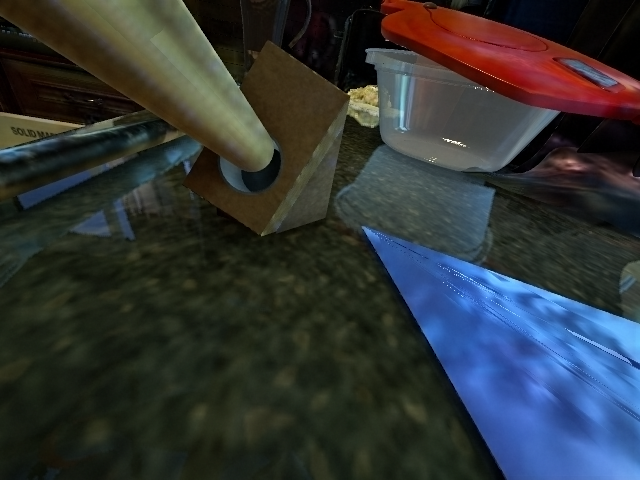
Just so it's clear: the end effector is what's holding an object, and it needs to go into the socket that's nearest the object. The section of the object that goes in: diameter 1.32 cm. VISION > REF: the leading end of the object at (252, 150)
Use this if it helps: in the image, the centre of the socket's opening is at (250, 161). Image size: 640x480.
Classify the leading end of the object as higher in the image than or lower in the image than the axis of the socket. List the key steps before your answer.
Leading end at (252, 150), socket at (250, 161)
Gap along the axis ≈ 1.8 mm
Pushed straight in, it lands at (254, 151)
Its miss has a component of 9.3 px toward the top of the picture
Scale that way ≈ 3.38 px/mm
Offset = 9.3 / 3.38 = 2.8 mm
Answer: Higher

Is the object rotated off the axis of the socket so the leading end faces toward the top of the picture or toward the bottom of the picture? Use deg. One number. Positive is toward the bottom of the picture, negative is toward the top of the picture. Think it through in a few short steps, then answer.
Leading end at (252, 150)
50 mm back along its center line: (117, 22)
If it were straight, that would be at (119, 29)
The difference has a component of 6.9 px toward the top of the picture
At about 10.46 px/mm, that's 6.9 / 10.46 = 0.7 mm
Its rear end leans asin(0.7 / 50) = 1° that way, so its leading end points toward the bottom of the picture
Answer: 1

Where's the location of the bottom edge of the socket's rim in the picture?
(251, 192)

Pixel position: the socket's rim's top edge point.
(249, 129)

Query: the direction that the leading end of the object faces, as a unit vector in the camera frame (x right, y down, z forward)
[0.02, -0.08, 1.00]

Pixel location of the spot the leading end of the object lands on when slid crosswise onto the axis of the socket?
(248, 159)
